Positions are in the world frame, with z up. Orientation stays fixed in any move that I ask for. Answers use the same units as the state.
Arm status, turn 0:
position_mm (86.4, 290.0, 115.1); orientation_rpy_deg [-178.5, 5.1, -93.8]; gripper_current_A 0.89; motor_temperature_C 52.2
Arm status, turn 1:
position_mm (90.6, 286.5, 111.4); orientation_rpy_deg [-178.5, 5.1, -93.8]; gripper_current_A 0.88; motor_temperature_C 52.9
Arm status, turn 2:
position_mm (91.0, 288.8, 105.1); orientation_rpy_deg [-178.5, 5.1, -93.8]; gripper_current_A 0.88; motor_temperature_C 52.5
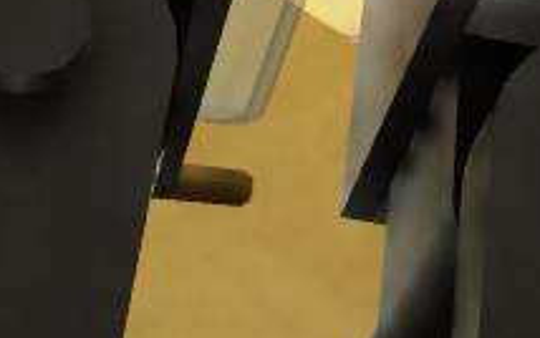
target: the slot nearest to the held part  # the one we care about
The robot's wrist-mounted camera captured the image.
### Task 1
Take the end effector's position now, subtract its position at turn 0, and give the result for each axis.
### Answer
(4.6, -1.2, -10.0)

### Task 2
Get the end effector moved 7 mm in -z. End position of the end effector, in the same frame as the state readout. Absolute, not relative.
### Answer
(91.0, 288.8, 98.1)
